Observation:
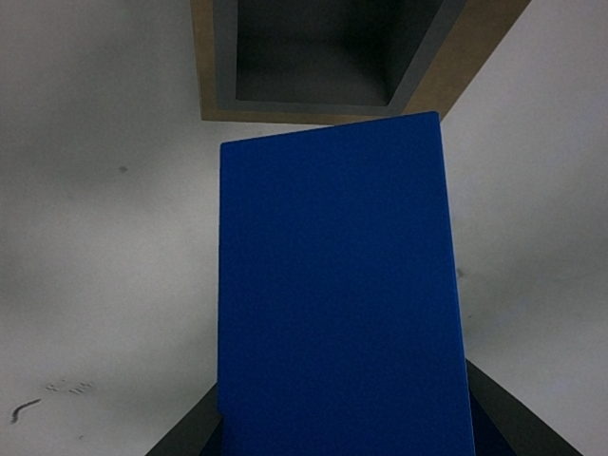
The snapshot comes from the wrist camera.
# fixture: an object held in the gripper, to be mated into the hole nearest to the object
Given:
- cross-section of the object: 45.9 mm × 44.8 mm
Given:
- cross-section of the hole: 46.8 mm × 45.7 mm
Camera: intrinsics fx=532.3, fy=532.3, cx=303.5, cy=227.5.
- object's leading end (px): (345, 167)
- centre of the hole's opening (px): (326, 54)
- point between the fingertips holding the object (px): (352, 365)
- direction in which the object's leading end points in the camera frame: [-0.03, -0.96, 0.26]
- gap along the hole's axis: 31.7 mm
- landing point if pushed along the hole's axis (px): (337, 54)
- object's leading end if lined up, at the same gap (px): (333, 167)
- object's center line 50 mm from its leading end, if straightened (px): (359, 386)
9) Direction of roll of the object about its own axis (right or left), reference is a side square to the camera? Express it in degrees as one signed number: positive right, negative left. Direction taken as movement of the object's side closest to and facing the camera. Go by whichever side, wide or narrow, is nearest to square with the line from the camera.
-10
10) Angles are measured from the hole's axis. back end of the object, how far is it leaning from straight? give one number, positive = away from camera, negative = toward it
+3°
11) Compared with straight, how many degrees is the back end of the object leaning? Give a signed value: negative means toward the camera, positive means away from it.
+3°
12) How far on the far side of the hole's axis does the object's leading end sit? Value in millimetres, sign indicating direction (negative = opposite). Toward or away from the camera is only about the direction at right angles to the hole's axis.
+0.5
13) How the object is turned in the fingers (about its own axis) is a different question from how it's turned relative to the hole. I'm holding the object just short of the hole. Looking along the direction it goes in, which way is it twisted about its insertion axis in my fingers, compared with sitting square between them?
Counterclockwise
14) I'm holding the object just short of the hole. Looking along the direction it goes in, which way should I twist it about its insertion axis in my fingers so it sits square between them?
Clockwise
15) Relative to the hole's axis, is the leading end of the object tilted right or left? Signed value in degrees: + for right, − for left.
+1
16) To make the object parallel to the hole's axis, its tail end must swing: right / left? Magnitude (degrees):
right, 1 degree
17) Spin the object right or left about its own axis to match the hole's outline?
right
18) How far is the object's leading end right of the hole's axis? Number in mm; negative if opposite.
+2.8
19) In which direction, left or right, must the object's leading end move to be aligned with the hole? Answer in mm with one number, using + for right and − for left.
-2.8
